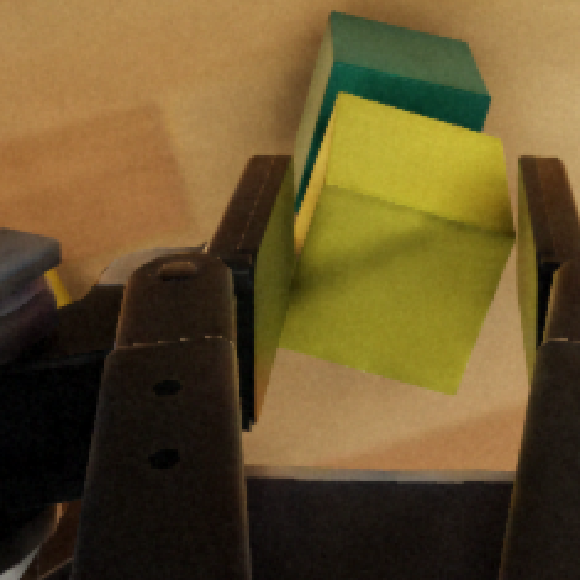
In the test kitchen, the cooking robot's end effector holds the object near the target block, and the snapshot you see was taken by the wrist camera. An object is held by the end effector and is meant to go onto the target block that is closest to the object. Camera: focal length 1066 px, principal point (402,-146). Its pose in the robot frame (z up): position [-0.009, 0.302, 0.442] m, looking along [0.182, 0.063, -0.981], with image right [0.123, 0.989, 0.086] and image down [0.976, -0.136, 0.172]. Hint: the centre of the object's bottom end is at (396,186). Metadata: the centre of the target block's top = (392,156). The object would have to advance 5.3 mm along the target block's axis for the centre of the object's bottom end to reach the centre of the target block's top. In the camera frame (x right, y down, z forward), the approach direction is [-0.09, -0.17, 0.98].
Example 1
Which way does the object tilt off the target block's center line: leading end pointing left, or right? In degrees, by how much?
Right, 7°
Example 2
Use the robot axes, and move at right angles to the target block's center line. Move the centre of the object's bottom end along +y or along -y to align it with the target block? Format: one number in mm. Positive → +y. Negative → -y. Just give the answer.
0.2
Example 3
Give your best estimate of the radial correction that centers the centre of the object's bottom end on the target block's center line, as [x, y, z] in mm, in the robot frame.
[-3.1, 0.2, 0.0]
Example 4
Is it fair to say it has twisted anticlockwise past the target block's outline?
No
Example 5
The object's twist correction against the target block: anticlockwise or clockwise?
The twist correction is anticlockwise.
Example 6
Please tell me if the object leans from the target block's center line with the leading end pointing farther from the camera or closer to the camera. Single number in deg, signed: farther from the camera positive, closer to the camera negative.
-3
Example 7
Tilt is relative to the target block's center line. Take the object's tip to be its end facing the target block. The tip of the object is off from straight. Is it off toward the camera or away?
toward
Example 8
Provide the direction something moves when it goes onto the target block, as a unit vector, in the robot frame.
[0.00, 0.00, -1.00]
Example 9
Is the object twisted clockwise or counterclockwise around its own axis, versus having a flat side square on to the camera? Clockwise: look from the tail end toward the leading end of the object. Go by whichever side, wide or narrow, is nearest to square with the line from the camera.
Clockwise
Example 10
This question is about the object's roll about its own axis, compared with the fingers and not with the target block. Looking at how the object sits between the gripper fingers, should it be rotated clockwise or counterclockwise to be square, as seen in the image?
Counterclockwise
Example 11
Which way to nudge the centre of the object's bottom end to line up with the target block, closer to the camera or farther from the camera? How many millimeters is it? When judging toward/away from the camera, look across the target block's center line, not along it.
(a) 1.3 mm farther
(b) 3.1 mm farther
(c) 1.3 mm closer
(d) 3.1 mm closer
d
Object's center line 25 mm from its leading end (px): (392,277)
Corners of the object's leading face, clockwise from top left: (339,89), (503,138), (450,279), (291,233)
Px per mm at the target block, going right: 5.6
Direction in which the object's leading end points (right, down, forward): [0.02, -0.24, 0.97]
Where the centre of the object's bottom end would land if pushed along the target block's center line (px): (393,172)
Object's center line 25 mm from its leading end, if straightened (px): (409,265)
